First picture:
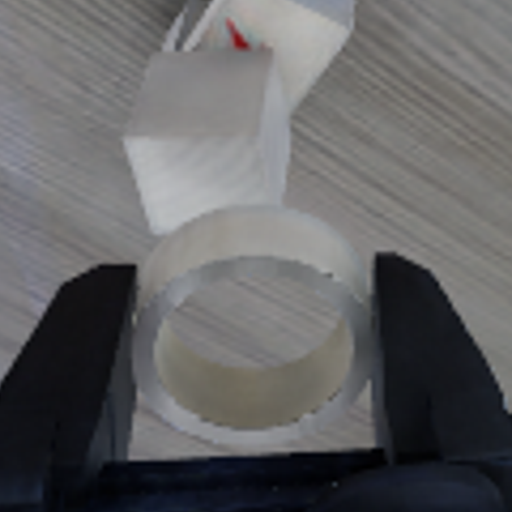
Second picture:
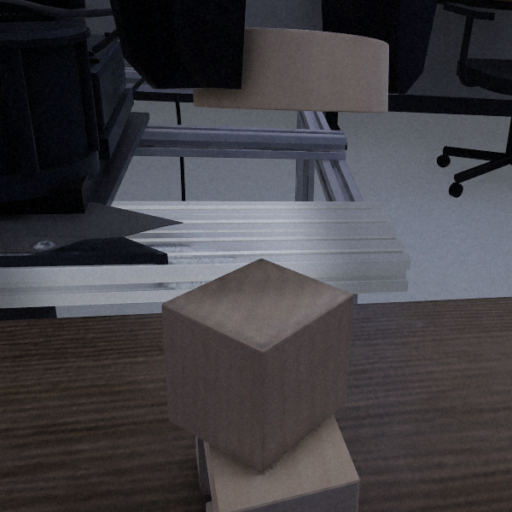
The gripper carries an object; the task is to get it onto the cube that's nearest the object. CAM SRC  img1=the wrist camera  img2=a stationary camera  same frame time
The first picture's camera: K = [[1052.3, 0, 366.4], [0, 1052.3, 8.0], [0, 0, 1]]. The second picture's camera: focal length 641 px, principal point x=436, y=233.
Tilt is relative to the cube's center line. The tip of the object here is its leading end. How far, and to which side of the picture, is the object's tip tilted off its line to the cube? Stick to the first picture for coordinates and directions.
5° to the left

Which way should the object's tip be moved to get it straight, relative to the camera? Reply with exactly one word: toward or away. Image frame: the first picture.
toward

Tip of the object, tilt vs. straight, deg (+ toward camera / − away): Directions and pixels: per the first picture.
-12°

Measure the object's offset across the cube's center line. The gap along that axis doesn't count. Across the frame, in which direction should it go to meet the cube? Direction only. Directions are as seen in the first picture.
left

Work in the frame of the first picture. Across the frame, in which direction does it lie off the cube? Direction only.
right

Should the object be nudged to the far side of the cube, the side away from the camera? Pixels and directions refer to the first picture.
Yes

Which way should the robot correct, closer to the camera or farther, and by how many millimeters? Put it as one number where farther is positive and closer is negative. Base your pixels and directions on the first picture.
+12.7 mm
